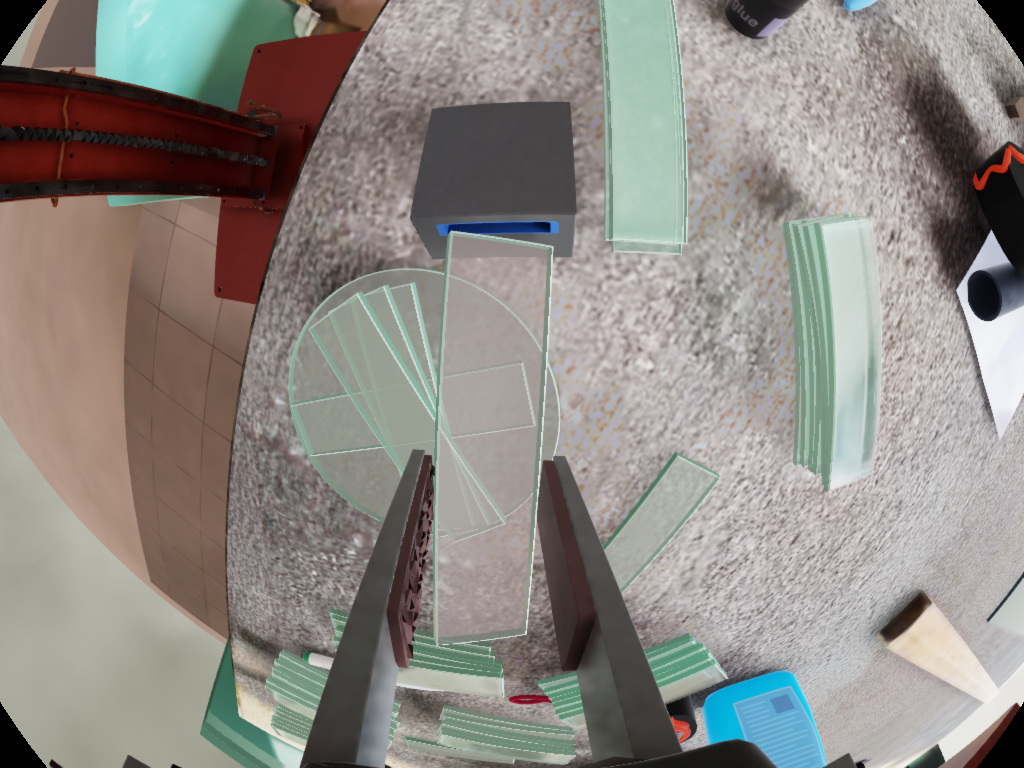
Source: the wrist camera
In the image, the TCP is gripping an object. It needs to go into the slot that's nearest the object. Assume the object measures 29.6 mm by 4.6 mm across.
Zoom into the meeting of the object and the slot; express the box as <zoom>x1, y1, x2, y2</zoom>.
<zoom>210, 150, 720, 660</zoom>
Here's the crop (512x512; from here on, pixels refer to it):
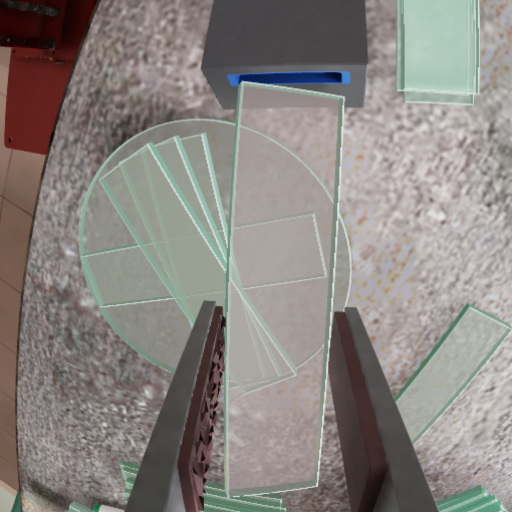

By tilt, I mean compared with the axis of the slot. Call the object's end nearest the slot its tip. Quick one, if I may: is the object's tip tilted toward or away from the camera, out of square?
Toward

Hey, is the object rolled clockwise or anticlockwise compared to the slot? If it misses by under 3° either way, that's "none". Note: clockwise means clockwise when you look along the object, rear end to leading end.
Clockwise

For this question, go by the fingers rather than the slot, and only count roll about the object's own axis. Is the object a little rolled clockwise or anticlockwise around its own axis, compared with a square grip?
Clockwise

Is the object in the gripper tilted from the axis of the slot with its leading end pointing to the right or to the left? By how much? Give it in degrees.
Right, 1°

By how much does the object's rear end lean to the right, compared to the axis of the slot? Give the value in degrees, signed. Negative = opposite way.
-1

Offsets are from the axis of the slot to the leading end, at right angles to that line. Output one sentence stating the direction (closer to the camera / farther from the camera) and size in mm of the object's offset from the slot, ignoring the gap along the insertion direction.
The object is 1.9 mm closer to the camera.

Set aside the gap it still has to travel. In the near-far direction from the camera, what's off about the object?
It's too near the camera.
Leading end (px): (292, 90)
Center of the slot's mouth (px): (288, 78)
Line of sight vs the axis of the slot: 57°
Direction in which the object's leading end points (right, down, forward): [0.06, -1.00, -0.04]
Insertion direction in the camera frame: [0.04, -0.98, 0.20]
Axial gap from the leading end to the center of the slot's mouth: 5.1 mm
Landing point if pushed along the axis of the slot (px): (293, 74)
